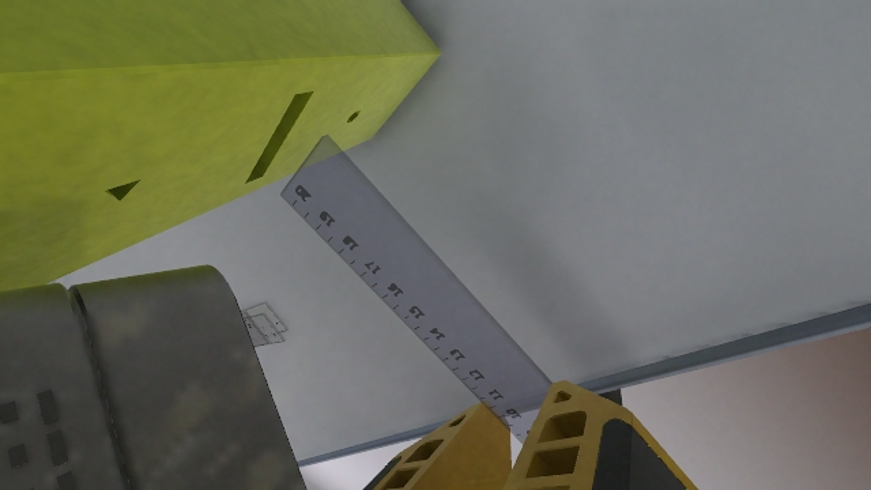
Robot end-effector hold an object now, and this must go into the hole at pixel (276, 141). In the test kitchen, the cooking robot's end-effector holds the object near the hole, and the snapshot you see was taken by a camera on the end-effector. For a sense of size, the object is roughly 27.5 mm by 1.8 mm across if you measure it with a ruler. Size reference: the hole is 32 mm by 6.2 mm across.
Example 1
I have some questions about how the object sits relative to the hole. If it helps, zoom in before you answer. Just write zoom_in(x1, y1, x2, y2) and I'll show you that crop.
zoom_in(230, 0, 610, 380)
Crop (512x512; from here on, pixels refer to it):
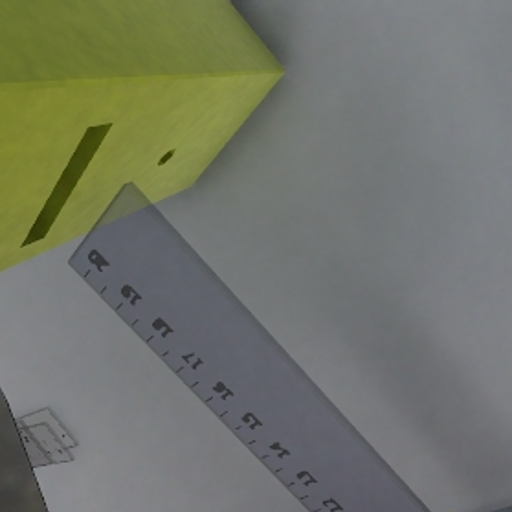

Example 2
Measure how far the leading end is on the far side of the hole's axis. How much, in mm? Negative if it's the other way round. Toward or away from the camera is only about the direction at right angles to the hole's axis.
+12

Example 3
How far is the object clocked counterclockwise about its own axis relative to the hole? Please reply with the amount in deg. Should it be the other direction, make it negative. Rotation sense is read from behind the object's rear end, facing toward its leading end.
-1

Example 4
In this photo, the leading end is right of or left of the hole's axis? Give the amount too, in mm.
0 mm

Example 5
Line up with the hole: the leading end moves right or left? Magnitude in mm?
0 mm

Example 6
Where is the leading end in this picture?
(96, 224)

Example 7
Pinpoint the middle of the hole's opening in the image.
(63, 190)

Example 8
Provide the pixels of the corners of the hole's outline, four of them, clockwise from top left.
(88, 127), (113, 122), (44, 238), (19, 248)

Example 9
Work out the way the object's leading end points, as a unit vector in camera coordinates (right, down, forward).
[-0.66, -0.73, -0.17]

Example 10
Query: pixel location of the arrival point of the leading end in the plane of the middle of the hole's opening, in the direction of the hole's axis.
(79, 206)

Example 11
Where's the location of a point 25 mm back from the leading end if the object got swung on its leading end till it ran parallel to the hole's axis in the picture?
(179, 311)
